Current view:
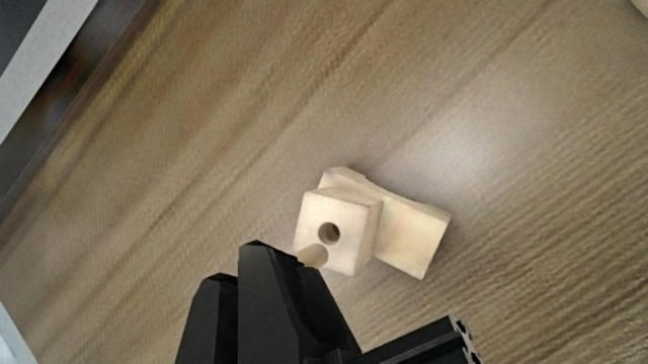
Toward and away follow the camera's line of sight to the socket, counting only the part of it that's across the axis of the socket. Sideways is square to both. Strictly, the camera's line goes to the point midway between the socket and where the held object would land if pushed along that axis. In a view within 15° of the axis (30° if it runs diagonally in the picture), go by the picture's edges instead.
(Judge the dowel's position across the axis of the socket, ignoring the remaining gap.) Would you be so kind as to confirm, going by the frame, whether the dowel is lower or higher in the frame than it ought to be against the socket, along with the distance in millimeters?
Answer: Lower, 5 mm
